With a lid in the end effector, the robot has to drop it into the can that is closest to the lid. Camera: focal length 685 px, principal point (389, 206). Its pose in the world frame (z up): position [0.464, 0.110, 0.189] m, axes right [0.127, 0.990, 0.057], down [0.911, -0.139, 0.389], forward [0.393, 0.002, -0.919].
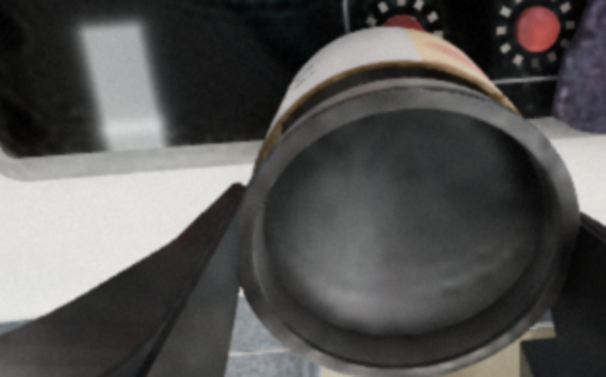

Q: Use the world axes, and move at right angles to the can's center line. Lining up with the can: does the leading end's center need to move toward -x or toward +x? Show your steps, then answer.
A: Move to the right ≈ -0.2 mm, along [-0.05, 1.00, 0.00]
Move further from the camera ≈ 0.9 mm, along [1.00, 0.05, 0.00]
x: -0.2 × -0.05 + 0.9 × 1.0 = 0.9 mm
Final answer: +x
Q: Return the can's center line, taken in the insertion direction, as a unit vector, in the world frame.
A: [0.00, 0.00, -1.00]
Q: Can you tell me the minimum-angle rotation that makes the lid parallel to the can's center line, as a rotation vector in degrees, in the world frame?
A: [1, -7, 0]
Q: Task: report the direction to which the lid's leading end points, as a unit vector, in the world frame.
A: [-0.13, -0.02, -0.99]
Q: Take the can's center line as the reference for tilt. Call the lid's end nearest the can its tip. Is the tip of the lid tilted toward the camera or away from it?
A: toward
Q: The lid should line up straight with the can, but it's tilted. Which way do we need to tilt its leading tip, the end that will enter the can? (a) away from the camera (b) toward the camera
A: a
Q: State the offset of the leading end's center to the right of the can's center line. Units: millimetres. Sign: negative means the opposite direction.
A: 0.2
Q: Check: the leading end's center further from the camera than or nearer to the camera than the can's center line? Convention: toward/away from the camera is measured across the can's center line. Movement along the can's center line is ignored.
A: Nearer
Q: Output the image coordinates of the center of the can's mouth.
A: (400, 209)
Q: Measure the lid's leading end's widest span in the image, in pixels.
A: 299
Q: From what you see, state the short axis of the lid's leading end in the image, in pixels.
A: 254
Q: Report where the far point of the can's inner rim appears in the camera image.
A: (422, 330)
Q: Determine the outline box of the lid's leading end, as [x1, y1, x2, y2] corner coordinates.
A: [252, 76, 549, 334]
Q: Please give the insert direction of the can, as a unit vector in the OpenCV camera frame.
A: [-0.06, -0.39, 0.92]
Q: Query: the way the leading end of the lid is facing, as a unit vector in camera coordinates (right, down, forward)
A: [-0.09, -0.50, 0.86]
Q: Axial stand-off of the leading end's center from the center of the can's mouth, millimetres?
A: 7.1 mm
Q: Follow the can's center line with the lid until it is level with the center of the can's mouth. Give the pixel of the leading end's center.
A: (400, 205)
